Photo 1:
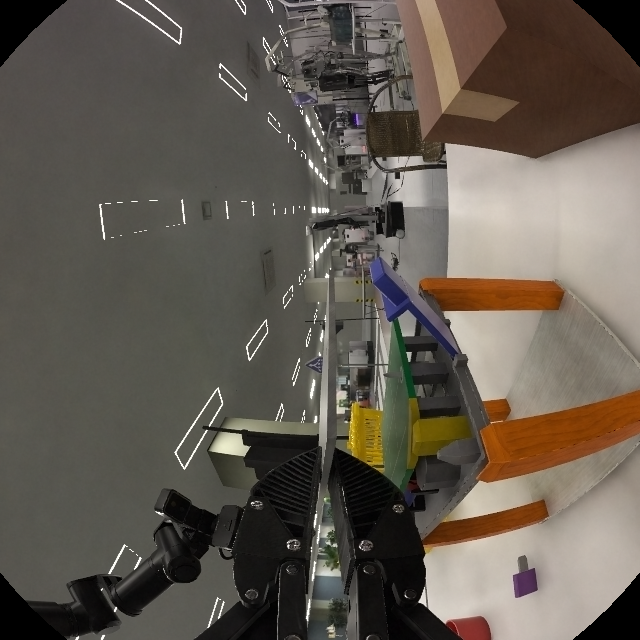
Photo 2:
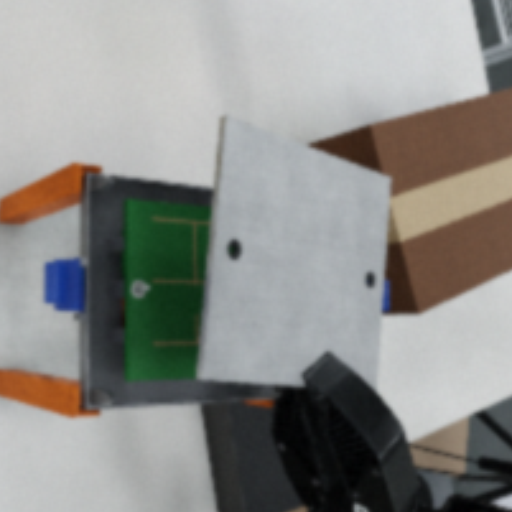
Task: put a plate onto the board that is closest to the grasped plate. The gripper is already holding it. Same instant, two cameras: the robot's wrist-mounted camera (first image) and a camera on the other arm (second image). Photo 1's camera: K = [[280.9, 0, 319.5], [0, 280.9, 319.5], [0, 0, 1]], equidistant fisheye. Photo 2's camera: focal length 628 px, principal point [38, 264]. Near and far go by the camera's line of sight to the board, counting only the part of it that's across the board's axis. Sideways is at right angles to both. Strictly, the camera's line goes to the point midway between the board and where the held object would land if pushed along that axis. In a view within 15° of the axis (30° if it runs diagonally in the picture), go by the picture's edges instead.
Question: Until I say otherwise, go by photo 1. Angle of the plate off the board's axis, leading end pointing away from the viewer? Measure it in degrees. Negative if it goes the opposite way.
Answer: 8
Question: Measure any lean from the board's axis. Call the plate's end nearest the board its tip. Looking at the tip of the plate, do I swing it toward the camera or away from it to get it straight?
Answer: Toward
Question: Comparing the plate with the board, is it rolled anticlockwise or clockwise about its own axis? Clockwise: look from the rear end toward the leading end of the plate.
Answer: clockwise
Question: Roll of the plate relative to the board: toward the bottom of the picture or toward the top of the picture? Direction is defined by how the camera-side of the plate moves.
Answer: down
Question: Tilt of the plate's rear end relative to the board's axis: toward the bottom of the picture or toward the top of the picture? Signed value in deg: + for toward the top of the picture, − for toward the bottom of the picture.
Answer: 1
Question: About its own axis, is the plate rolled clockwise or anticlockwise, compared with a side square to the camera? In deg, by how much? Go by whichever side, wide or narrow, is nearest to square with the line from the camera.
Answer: anticlockwise, 34°
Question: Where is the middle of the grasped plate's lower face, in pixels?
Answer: [327, 404]
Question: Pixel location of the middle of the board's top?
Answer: [391, 431]
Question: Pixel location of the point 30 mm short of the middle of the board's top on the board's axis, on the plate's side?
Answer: [349, 431]
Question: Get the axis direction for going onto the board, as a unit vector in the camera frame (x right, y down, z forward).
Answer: [0.99, -0.02, -0.12]
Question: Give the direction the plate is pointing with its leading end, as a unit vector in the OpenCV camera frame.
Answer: [1.00, 0.05, 0.00]
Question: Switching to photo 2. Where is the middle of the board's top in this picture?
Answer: [220, 291]
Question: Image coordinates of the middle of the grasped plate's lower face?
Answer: [302, 266]
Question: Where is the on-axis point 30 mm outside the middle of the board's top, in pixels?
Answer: [257, 289]
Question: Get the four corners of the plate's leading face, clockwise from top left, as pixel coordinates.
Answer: [220, 116], [385, 178], [370, 390], [195, 378]
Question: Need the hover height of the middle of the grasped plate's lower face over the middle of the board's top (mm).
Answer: 45.6 mm
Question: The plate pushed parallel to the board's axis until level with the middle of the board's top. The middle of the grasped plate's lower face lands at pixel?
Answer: [241, 272]
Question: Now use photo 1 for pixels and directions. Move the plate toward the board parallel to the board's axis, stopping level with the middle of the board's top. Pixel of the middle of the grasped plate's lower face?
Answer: [392, 403]
